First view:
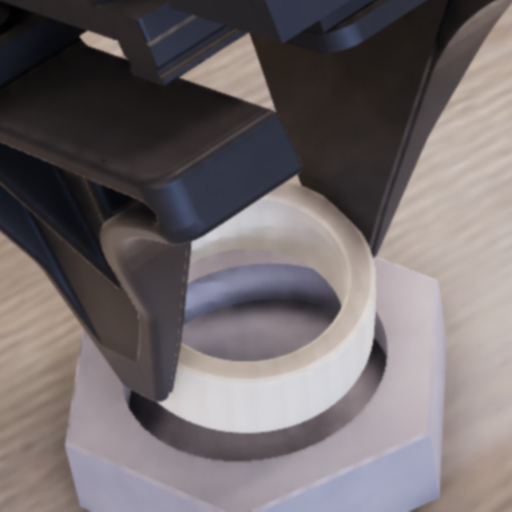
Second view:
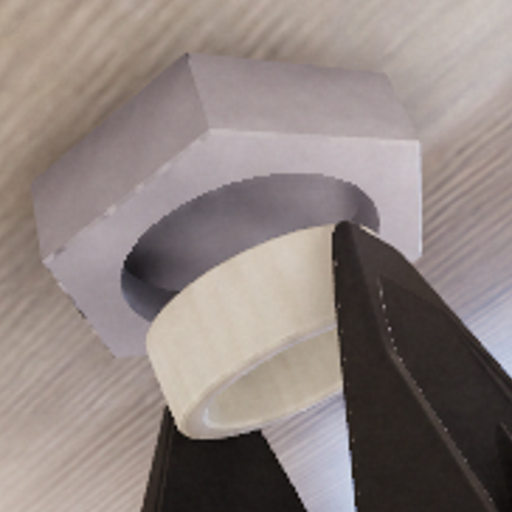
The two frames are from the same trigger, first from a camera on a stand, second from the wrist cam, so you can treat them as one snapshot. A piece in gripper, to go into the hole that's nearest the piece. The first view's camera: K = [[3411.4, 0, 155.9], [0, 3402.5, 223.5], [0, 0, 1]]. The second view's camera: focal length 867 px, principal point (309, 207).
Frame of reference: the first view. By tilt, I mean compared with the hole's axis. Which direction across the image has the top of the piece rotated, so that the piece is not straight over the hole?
Right
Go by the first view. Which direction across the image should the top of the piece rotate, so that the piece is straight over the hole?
Left
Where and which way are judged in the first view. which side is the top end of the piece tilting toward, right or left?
right
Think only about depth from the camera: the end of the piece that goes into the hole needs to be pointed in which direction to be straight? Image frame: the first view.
Toward the camera
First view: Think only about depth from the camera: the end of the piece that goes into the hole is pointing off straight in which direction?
Away from the camera
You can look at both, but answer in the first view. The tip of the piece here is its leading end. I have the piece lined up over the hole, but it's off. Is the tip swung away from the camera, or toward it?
Away from the camera.
